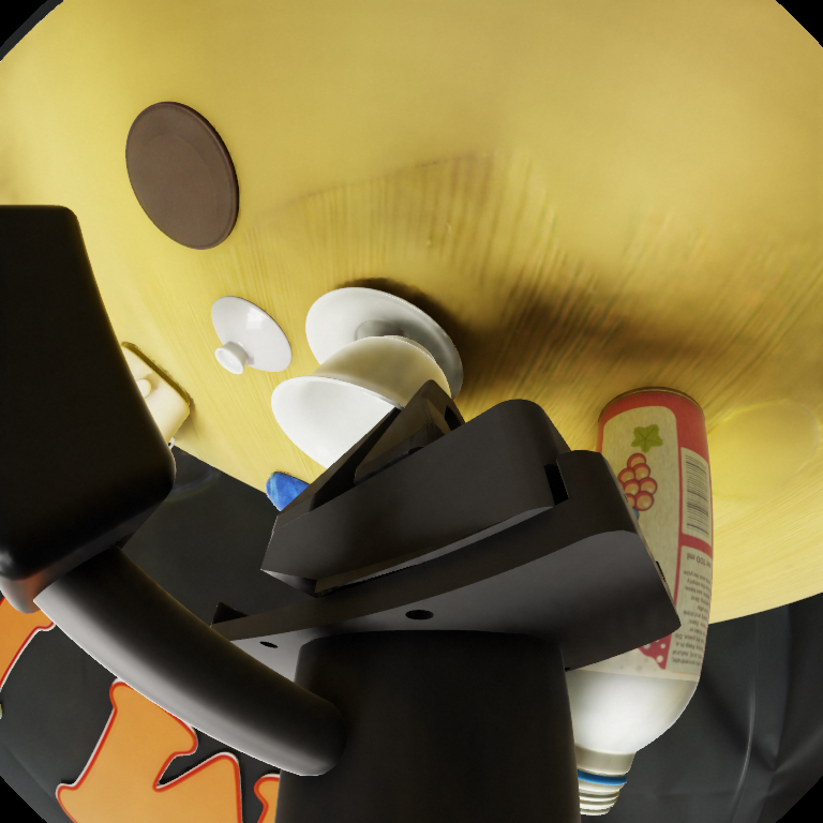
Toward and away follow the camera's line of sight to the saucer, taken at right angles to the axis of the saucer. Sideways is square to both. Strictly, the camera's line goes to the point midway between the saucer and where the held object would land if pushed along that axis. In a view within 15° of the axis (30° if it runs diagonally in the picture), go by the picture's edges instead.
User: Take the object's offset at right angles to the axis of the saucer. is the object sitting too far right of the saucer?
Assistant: yes
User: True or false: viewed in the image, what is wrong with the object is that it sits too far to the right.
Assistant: True
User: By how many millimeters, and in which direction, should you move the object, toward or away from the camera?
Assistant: 14.9 mm away from the camera
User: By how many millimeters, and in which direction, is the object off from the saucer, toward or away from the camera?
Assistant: 14.9 mm toward the camera
